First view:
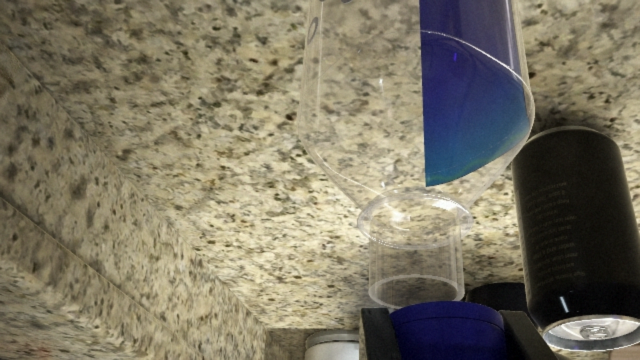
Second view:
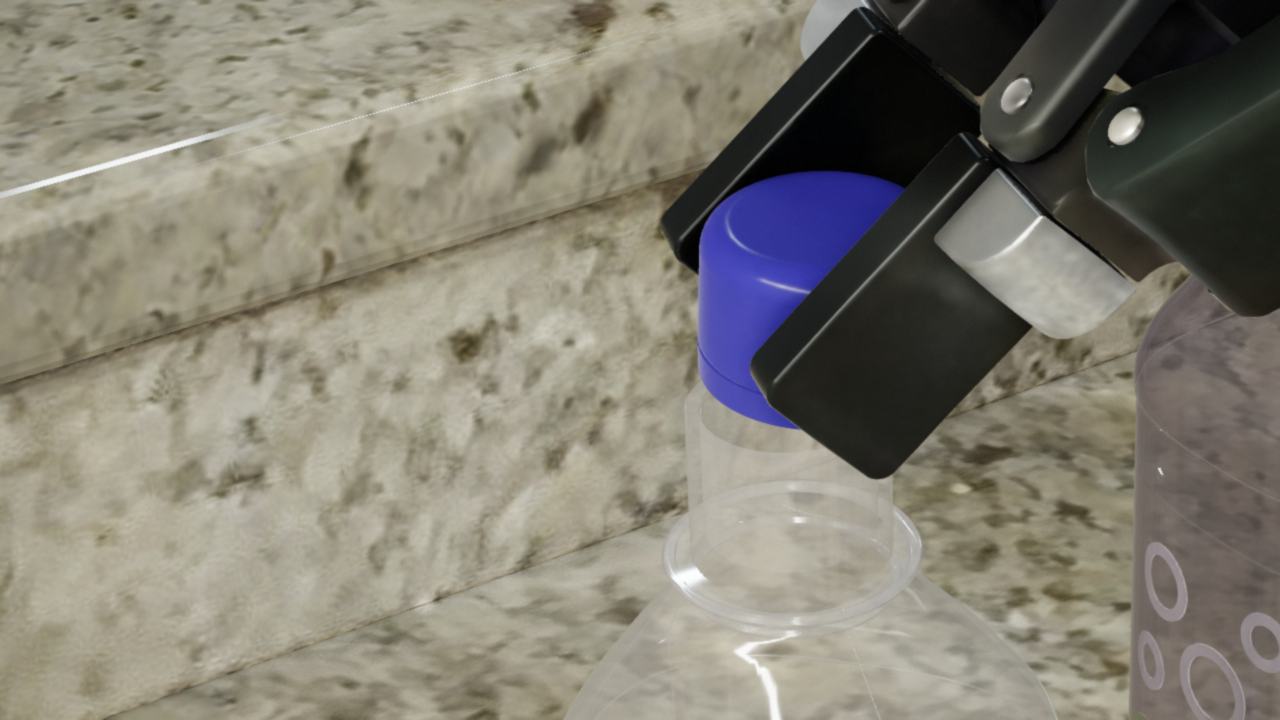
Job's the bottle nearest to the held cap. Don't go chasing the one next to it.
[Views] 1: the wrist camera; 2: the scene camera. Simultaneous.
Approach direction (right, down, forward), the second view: [0.05, 0.87, 0.50]
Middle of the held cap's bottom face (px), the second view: (823, 365)
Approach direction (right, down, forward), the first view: [0.06, -0.85, 0.53]
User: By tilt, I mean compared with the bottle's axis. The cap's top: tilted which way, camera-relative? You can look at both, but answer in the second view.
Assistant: Toward the camera.
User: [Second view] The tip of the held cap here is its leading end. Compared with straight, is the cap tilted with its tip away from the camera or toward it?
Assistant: It's tilted with its tip away from the camera.
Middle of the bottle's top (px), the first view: (416, 293)
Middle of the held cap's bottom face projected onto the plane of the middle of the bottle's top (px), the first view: (440, 290)
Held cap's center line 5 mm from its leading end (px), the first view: (443, 341)
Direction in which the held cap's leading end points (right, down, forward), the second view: [0.03, 0.85, 0.52]
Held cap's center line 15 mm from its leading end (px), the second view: (823, 255)
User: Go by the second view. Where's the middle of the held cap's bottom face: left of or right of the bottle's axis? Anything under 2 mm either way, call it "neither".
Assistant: Right
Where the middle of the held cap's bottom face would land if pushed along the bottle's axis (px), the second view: (825, 426)
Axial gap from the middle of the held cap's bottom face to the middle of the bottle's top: 8.5 mm
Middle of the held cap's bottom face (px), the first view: (442, 322)
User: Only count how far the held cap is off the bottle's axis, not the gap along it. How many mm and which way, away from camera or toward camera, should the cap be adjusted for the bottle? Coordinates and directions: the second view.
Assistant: 4.9 mm away from the camera.
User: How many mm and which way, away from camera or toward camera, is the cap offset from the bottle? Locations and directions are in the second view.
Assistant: 4.9 mm toward the camera.
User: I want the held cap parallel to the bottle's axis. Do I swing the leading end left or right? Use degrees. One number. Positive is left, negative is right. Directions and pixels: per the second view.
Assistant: -1
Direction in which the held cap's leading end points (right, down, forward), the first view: [0.03, -0.85, 0.53]
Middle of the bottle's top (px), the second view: (787, 406)
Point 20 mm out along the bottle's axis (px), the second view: (782, 261)
